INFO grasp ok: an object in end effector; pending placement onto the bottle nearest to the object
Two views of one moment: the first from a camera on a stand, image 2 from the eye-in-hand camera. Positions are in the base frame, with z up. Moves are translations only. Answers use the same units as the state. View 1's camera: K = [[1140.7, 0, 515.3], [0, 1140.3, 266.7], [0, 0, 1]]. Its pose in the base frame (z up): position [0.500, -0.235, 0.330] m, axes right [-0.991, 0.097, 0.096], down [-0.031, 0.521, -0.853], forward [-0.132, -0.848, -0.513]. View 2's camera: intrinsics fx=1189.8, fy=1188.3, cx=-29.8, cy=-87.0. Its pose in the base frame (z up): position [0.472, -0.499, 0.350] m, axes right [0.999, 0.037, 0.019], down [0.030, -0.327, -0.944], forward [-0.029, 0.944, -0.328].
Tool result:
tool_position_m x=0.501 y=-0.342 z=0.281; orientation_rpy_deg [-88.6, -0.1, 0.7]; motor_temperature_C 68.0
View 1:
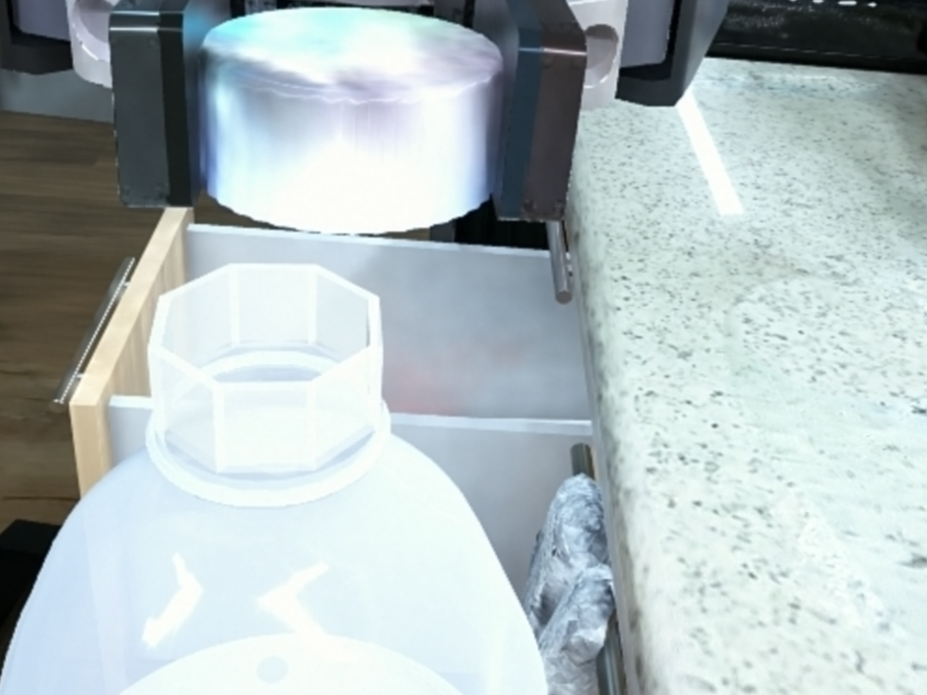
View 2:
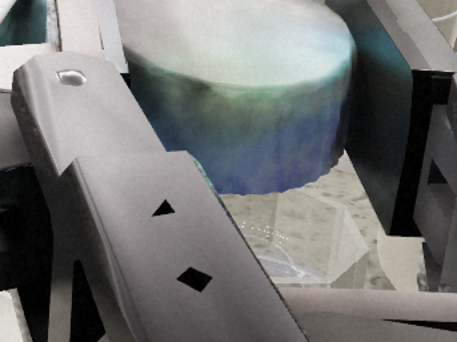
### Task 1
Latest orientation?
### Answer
[-88.6, -0.1, 0.7]

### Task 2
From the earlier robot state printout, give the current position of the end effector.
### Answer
x=0.501 y=-0.342 z=0.281
